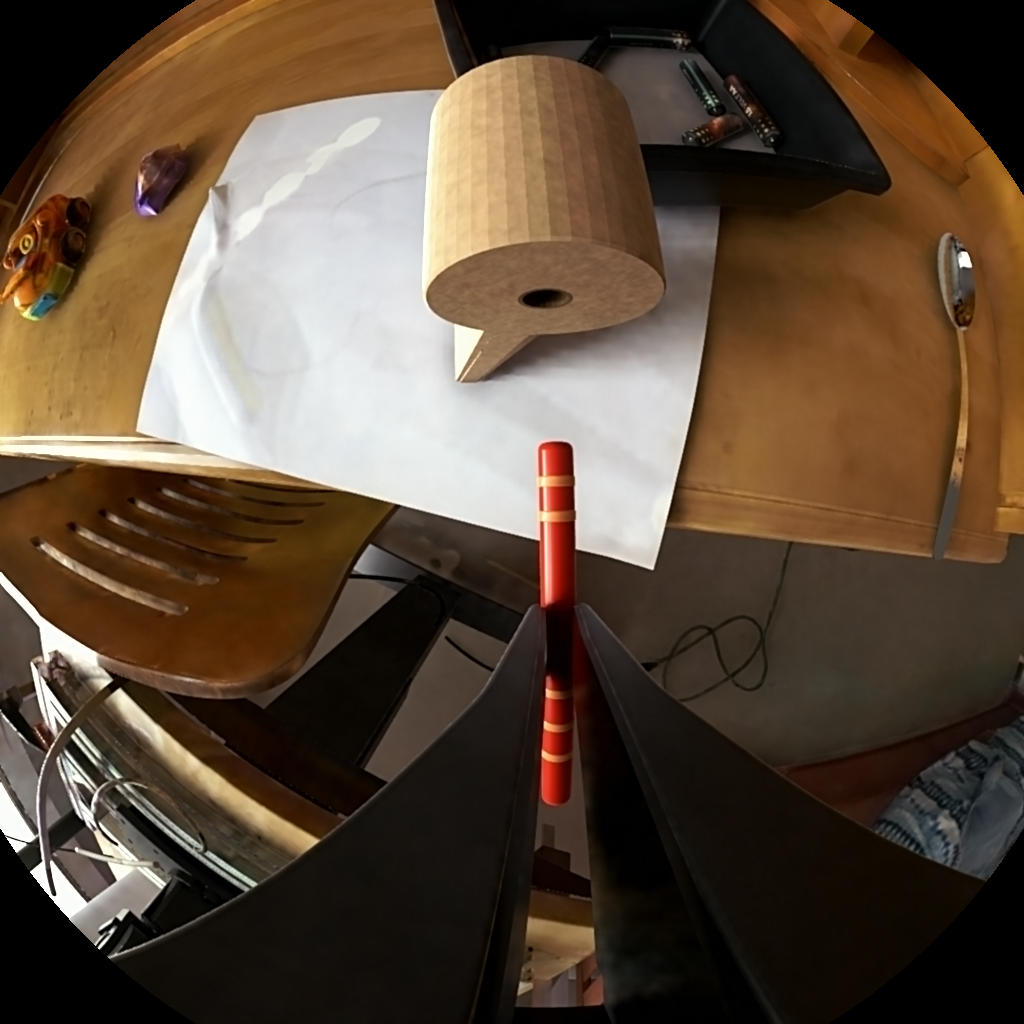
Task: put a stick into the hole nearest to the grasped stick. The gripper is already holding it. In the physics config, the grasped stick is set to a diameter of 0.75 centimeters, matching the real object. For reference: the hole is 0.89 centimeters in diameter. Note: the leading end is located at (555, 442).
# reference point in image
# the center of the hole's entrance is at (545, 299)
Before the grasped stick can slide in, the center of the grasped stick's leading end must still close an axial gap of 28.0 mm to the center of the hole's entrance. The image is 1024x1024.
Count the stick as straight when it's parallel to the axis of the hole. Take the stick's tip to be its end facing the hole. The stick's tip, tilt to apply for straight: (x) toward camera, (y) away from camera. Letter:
x
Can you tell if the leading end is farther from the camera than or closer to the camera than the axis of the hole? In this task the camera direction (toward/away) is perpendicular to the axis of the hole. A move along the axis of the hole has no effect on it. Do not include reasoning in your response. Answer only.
farther
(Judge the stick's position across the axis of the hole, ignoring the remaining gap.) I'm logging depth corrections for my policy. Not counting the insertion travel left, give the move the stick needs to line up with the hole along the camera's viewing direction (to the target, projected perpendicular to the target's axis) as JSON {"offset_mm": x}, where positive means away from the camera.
{"offset_mm": -6.5}
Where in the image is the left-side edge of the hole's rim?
(522, 300)
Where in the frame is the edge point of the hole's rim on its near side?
(544, 290)
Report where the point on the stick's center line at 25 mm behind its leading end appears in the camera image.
(558, 566)
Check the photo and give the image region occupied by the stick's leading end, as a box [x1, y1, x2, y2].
[537, 440, 573, 444]
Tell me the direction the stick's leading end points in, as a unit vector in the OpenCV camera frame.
[-0.03, -1.00, -0.04]
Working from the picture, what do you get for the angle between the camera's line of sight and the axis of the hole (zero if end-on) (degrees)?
67
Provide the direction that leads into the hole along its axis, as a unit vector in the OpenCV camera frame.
[-0.04, -0.99, -0.11]
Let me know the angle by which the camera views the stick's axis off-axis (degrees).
83
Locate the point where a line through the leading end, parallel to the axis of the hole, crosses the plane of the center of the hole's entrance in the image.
(548, 310)
